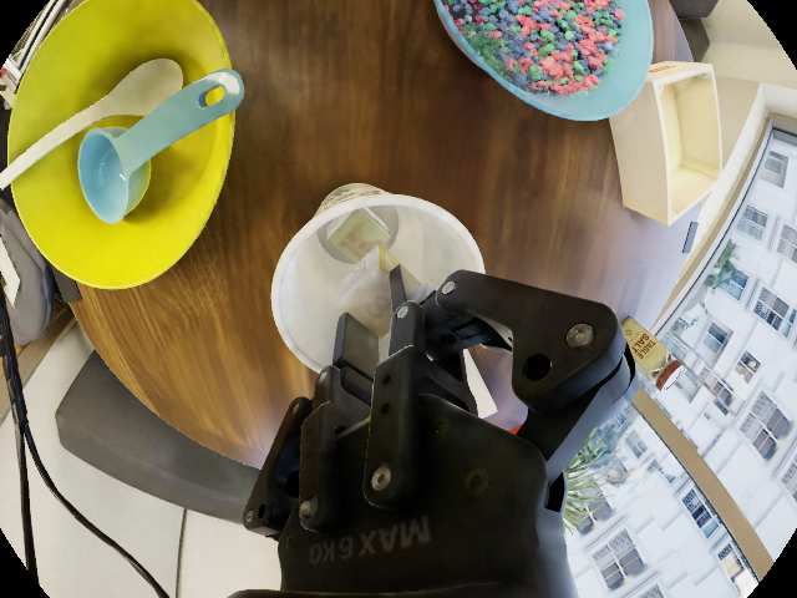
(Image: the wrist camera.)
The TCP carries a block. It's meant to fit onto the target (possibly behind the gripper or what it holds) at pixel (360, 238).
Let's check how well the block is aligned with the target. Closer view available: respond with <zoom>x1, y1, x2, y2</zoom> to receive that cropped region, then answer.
<zoom>310, 160, 460, 310</zoom>
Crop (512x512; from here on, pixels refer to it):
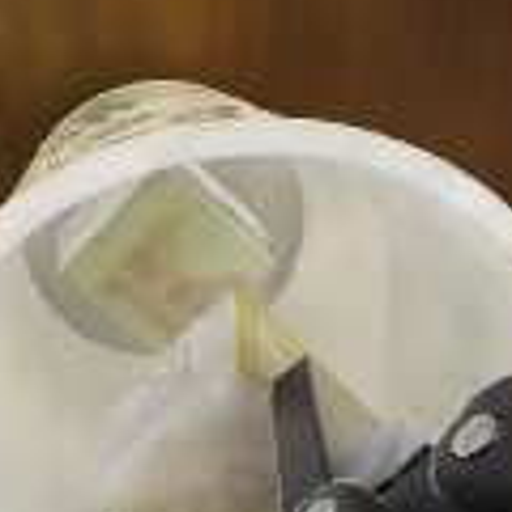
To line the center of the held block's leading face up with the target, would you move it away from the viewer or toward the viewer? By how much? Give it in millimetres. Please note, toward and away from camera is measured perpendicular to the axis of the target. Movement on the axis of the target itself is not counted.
toward, 12.7 mm
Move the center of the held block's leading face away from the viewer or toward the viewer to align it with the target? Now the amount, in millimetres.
toward, 12.7 mm
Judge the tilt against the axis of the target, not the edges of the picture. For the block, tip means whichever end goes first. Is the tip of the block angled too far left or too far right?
Too far right
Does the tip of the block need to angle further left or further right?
Further left
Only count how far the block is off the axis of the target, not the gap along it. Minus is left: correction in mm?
-2.9 mm
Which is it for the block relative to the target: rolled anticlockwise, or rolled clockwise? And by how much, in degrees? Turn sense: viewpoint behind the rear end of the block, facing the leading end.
0°
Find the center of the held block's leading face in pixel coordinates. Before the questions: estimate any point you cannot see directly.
[236, 401]
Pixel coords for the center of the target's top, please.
[172, 268]
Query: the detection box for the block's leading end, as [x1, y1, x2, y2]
[106, 280, 365, 509]
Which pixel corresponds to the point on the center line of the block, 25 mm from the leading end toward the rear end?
[237, 484]
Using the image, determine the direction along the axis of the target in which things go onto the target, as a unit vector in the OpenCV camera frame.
[-0.21, -0.50, 0.84]
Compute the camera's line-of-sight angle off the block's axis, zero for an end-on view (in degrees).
28°
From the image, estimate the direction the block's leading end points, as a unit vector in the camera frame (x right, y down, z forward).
[-0.06, -0.52, 0.85]
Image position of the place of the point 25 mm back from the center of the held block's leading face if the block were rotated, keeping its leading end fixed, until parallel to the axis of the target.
[265, 480]
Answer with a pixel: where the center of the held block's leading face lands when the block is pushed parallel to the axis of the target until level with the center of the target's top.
[207, 323]
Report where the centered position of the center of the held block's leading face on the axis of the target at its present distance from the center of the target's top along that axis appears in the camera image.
[194, 338]
